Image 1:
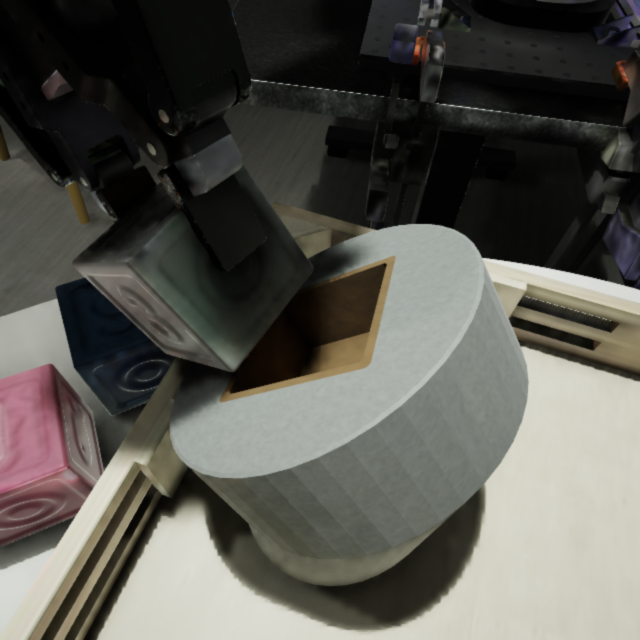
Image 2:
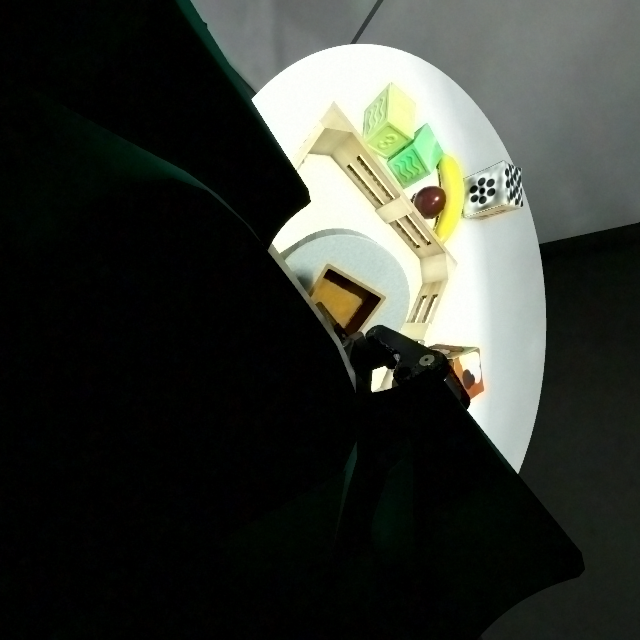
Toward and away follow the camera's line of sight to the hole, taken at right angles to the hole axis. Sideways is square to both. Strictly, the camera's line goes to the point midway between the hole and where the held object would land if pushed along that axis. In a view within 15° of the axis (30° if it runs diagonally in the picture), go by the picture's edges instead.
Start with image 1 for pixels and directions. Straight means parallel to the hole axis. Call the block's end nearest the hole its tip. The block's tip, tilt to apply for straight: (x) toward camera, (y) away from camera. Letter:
x

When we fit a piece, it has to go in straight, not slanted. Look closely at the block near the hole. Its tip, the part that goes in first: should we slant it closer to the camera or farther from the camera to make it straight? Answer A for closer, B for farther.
A

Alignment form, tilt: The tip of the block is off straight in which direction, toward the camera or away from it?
The tip is off straight by 5.8° away from the camera.

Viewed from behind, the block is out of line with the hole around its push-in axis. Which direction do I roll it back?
Counterclockwise

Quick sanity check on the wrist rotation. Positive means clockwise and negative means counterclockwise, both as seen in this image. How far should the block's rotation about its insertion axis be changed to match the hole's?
-24.6°

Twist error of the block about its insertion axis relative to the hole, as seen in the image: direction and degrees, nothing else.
clockwise 24.6°

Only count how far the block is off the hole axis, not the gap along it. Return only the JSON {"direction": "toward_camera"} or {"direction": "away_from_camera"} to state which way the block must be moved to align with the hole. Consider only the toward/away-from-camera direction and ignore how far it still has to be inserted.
{"direction": "toward_camera"}

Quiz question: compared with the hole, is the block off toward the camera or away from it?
Away from it

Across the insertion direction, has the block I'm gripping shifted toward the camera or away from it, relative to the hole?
It has shifted away from the camera.

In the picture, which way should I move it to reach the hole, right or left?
right

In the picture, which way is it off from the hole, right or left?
left
